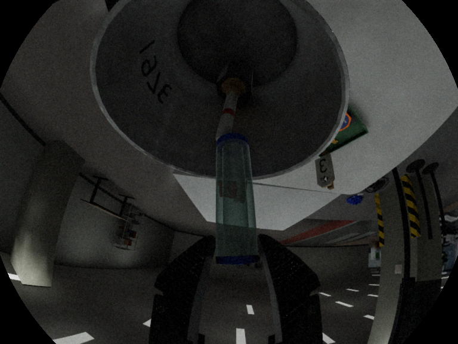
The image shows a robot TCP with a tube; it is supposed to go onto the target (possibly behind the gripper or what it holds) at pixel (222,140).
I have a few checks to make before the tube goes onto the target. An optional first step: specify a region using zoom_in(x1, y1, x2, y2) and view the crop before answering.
zoom_in(190, 110, 290, 210)
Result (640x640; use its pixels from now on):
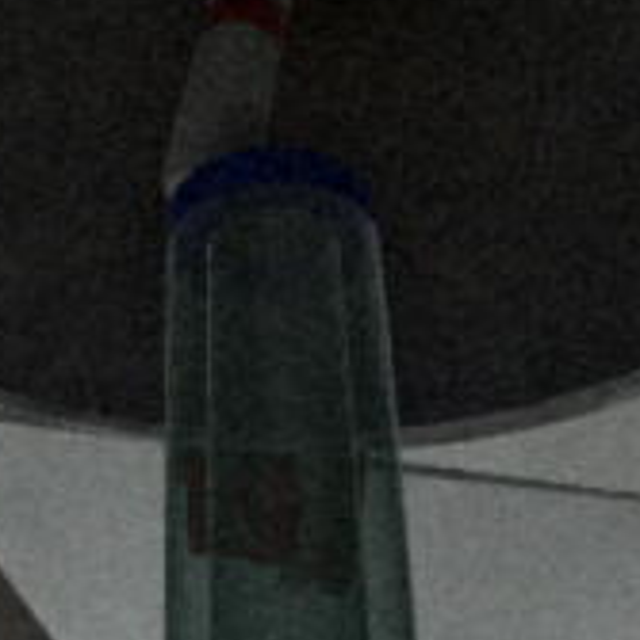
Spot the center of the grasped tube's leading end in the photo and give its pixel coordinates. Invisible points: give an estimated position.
x=271, y=213
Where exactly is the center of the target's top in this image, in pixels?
x=204, y=196
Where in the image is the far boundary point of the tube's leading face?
x=257, y=271
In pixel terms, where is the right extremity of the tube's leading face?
x=372, y=220
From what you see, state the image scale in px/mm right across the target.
7.2
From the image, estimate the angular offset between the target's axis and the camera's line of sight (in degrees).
53 deg
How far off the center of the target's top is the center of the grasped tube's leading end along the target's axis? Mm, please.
3 mm
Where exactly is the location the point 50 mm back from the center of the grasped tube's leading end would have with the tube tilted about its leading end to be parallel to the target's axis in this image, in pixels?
x=209, y=561
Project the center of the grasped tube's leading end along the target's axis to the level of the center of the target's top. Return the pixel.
x=274, y=196
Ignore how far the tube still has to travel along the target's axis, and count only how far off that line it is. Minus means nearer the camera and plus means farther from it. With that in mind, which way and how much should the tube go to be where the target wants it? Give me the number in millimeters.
+3 mm
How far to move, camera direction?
3 mm away from the camera.
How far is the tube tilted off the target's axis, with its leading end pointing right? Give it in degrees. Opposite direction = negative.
-10
